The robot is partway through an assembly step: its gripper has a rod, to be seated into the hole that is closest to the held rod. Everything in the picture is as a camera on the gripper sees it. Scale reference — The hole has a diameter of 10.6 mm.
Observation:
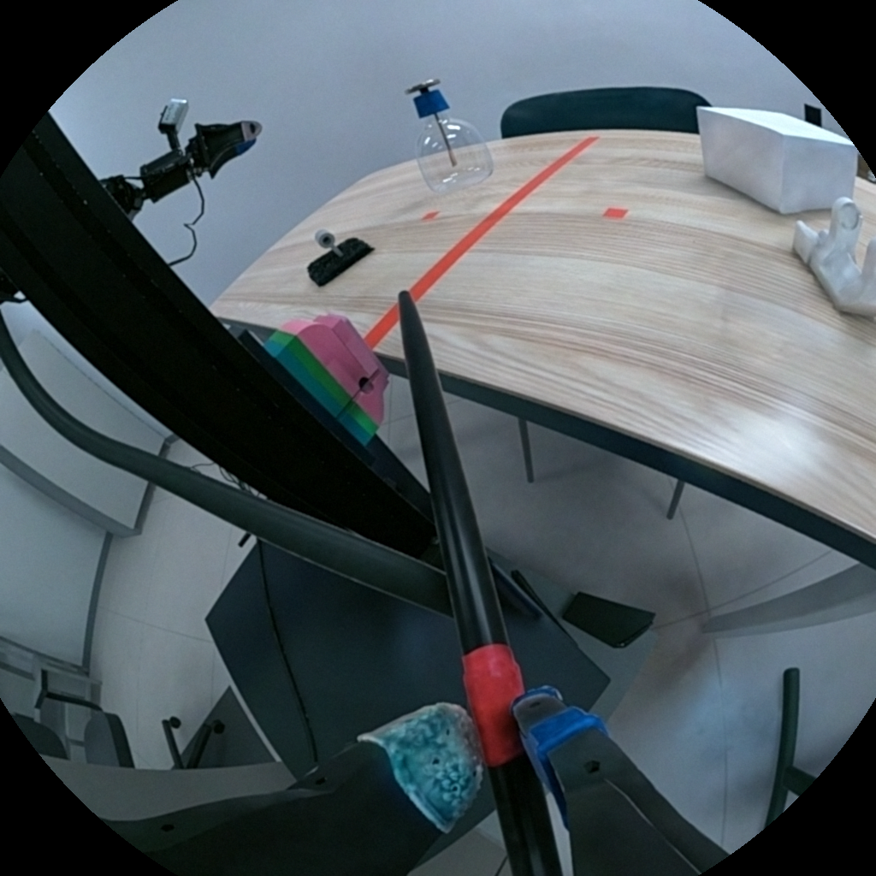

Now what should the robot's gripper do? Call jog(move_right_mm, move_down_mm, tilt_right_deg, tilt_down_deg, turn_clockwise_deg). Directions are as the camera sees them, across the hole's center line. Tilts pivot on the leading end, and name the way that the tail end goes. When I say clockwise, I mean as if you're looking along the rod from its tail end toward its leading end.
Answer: jog(-4.3, 6.3, 15, -7, 0)
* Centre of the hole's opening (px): (326, 240)
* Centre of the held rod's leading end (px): (404, 294)
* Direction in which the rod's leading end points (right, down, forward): [-0.17, -0.76, 0.63]

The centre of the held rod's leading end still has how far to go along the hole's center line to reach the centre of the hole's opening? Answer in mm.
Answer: Unclear from nearly end-on: probably 237 to 281 mm. A side view would settle it.
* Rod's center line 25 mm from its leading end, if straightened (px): (421, 309)
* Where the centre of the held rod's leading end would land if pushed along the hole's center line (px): (330, 234)
